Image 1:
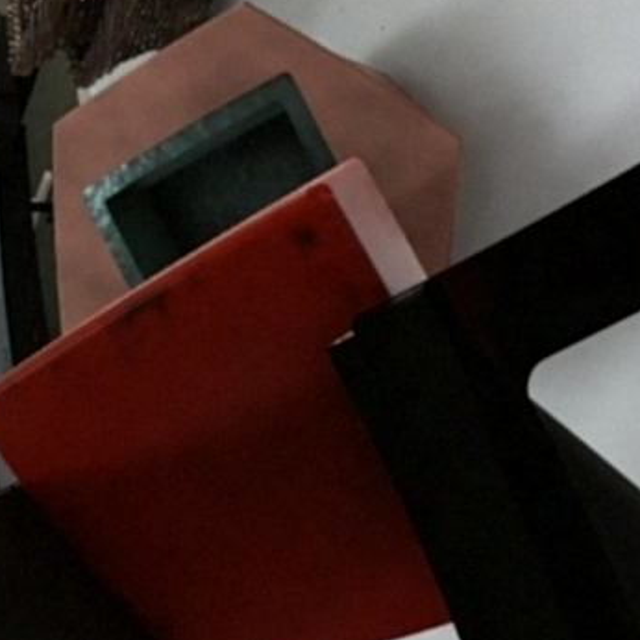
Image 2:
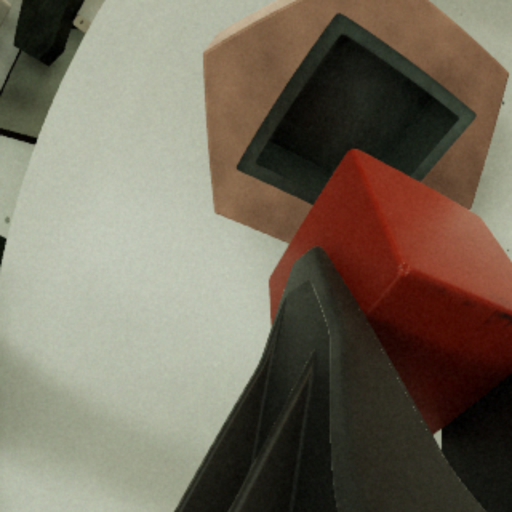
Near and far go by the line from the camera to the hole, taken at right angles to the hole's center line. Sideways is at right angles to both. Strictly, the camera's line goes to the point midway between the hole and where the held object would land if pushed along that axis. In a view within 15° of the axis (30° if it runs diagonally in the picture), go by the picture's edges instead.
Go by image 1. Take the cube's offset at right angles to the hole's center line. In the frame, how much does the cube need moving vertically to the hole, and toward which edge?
11.7 mm, toward the top edge
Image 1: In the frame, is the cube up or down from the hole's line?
It's down from the line in the frame.
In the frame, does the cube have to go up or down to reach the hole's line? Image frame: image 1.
It has to go up in the frame.
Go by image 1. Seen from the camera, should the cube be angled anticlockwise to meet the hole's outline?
No
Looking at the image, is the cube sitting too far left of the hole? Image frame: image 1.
No
